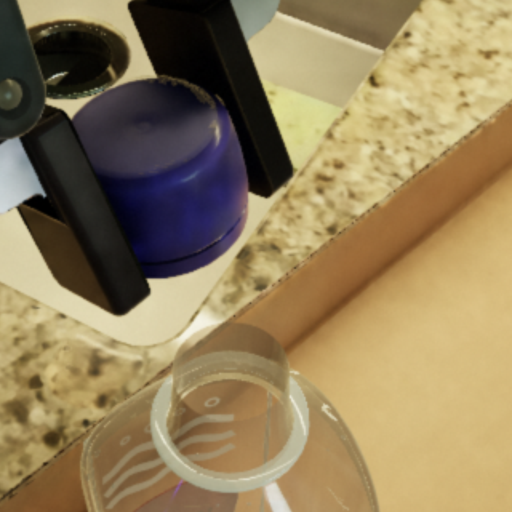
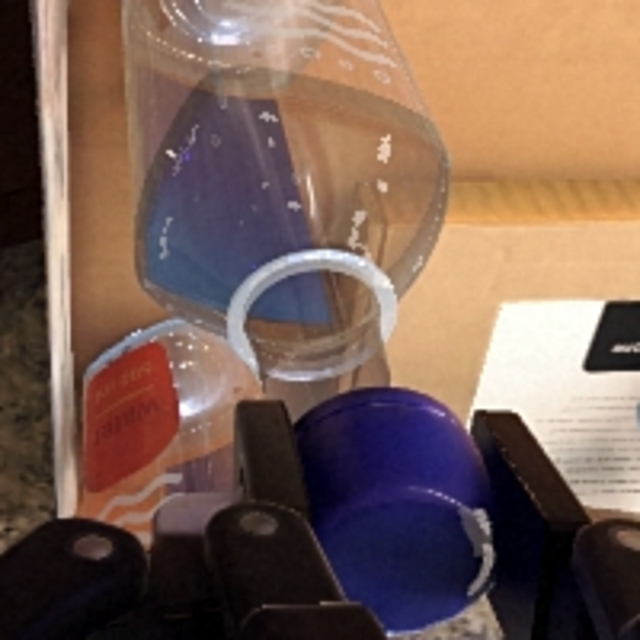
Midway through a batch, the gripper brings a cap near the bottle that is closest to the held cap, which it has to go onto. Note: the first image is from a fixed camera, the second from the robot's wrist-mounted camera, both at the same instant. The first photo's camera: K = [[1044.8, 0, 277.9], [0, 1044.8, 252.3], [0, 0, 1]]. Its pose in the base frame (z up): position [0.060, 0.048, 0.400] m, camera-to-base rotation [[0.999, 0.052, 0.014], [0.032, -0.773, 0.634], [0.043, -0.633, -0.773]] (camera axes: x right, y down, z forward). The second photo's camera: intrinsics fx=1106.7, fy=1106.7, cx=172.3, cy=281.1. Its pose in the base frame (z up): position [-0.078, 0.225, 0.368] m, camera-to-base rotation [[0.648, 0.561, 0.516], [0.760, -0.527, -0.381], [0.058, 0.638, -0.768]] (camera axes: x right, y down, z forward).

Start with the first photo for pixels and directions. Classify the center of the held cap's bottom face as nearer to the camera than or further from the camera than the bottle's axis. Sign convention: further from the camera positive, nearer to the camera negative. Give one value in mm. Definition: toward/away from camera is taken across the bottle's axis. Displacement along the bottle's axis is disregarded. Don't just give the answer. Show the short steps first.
The first photo: leading end at [167, 218], bottle at [231, 369]
The second photo: leading end at [372, 462], bottle at [327, 387]
Let g be the gap along the axis, d the offset away from the first photo's camera, and s the offset to the right in the first photo
s ≈ -11.2 mm
In the first photo it looks 26.6 mm out along the axis: 0.54 g + 0.84 d + 0.04 s = 26.6
In the second photo it looks 12.3 mm out along the axis: 0.73 g - 0.36 d + 0.59 s = 12.3
Solving: g = 31.7 mm, d = 11.8 mm
Answer: 11.8
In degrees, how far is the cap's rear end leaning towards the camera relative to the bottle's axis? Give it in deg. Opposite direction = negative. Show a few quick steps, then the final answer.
Leading end at [167, 218]
20 mm back along its center line: [145, 134]
If it were straight, that would be at [162, 138]
The difference has a component of 5.5 px further from the camera
At about 4.3 px/mm, that's 5.5 / 4.3 = 1.3 mm
Its rear end leans asin(1.3 / 20) = 4° that way, so its leading end points nearer to the camera
Answer: -4
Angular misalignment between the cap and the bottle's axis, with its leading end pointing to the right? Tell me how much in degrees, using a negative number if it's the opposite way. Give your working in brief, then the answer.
Leading end at [167, 218]
20 mm back along its center line: [145, 134]
If it were straight, that would be at [162, 138]
The difference has a component of 17.7 px to the left
At about 6.14 px/mm, that's 17.7 / 6.14 = 2.9 mm
Its rear end leans asin(2.9 / 20) = 8° that way, so its leading end points to the right
Answer: 8
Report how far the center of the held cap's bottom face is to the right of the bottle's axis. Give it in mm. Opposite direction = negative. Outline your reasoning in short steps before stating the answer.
Leading end at [167, 218], bottle at [231, 369]
Gap along the axis ≈ 31.8 mm
Pushed straight on, it lands at [173, 322]
Its miss has a component of 56.5 px to the left
Scale that way ≈ 5.05 px/mm
Offset = 56.5 / 5.05 = 11.2 mm
Answer: -11.2
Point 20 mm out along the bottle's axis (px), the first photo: [232, 309]
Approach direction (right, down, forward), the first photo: [-0.04, 0.63, 0.77]
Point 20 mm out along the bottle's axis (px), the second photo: [347, 472]
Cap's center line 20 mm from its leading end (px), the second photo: [395, 560]
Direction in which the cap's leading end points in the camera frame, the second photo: [0.00, -0.52, 0.85]
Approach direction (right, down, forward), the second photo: [-0.06, -0.64, 0.77]
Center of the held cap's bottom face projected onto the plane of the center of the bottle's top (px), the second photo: [336, 320]
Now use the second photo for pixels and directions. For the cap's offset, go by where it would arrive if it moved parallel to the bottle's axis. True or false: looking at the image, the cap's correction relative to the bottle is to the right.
False
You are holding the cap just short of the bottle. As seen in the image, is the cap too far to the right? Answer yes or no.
Yes
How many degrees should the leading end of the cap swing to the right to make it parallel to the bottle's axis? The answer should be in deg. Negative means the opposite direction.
-1
